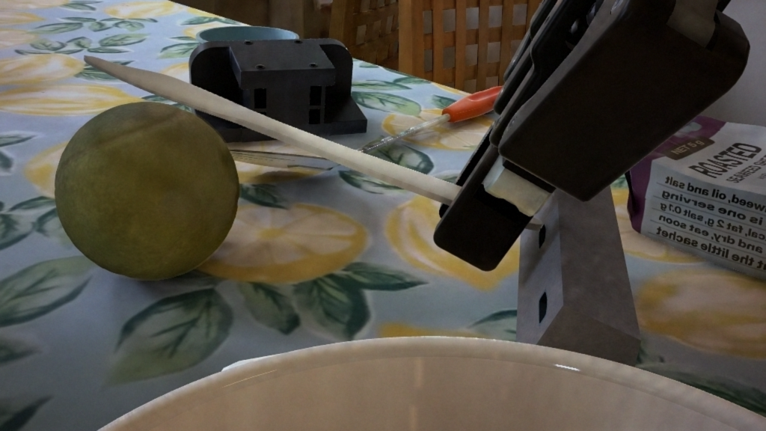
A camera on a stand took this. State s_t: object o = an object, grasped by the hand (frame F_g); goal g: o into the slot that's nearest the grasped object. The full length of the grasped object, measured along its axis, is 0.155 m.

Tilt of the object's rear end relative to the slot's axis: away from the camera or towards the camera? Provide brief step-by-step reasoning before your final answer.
If it were straight, the object would be seen about 77° from end-on
It's seen about 80° from end-on
Its rear end leans 80 - 77 = 3° away from the camera, so its leading end points towards the camera
Final answer: Away
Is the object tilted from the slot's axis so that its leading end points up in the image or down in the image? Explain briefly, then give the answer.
Leading end at (540, 226)
50 mm back along its center line: (392, 170)
If it were straight, that would be at (396, 159)
The difference has a component of 11.7 px down in the image
At about 3.18 px/mm, that's 11.7 / 3.18 = 3.7 mm
Its rear end leans asin(3.7 / 50) = 4° that way, so its leading end points up in the image
Final answer: Up
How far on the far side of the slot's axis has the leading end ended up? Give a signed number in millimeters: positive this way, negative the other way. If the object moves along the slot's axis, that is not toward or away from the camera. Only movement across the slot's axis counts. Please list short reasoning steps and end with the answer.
Leading end at (540, 226), slot at (542, 235)
Gap along the axis ≈ 1.9 mm
Pushed straight in, it lands at (546, 228)
Its miss has a component of 0.7 px towards the camera
Scale that way ≈ 0.75 px/mm
Offset = 0.7 / 0.75 = 0.9 mm
Final answer: -0.9
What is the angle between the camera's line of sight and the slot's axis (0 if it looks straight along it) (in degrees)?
77°
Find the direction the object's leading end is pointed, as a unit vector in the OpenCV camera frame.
[0.94, 0.35, -0.03]
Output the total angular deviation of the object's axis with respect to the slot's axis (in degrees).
5°
